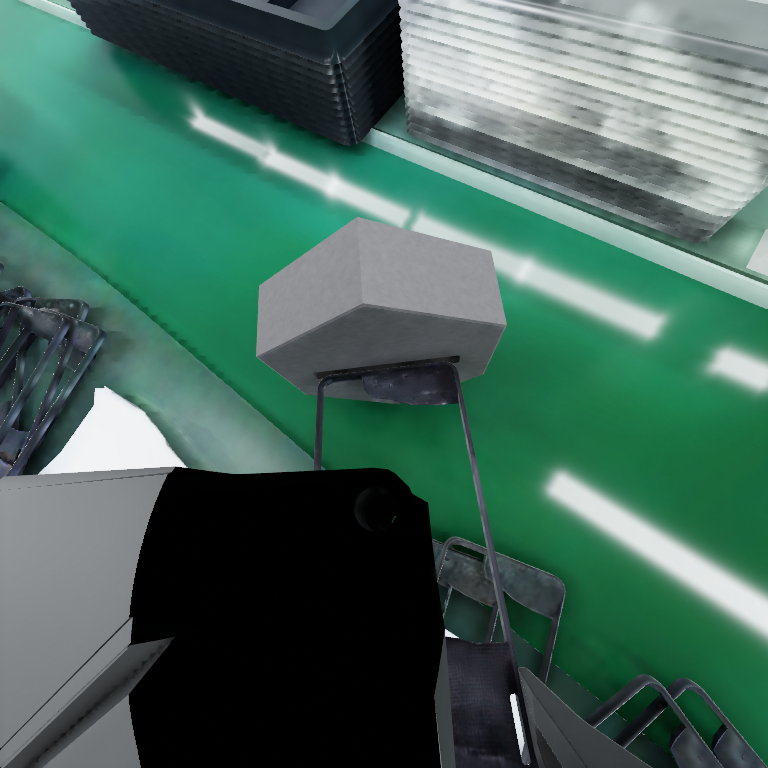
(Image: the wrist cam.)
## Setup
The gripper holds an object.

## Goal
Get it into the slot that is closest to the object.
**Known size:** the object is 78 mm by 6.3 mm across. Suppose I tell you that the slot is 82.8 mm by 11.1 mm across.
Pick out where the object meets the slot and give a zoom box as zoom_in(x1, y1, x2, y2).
zoom_in(280, 290, 530, 540)
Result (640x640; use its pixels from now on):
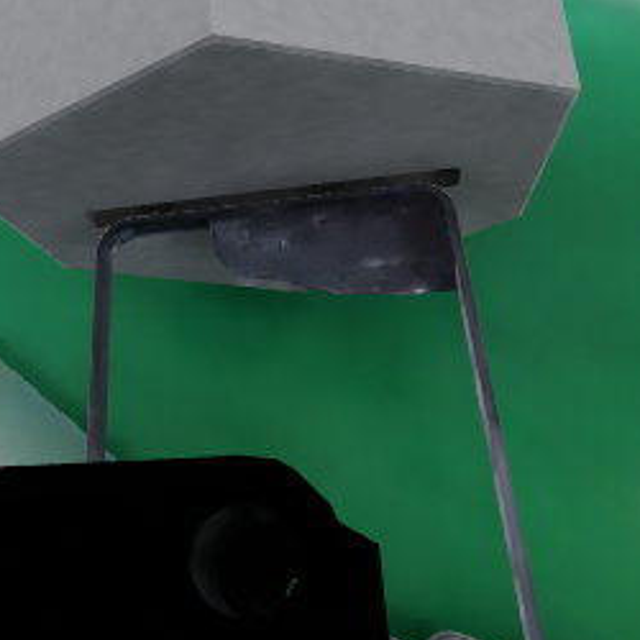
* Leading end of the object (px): [272, 205]
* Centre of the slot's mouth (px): [271, 198]
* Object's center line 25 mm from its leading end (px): [279, 306]
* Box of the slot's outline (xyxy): [81, 166, 462, 227]
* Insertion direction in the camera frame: [-0.08, -0.95, 0.31]
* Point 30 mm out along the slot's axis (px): [282, 331]
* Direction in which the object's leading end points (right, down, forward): [-0.06, -0.85, 0.52]
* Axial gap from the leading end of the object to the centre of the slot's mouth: 1.6 mm
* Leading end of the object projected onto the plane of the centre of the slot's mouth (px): [271, 199]

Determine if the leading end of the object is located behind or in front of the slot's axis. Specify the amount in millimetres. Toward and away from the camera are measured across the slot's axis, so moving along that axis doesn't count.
0.3 mm behind

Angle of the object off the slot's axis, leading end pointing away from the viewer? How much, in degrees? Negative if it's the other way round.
13

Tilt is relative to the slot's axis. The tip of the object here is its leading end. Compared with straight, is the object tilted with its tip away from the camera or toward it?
It's tilted with its tip away from the camera.

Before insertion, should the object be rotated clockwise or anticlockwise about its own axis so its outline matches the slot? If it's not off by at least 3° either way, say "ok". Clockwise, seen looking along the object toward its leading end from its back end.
ok
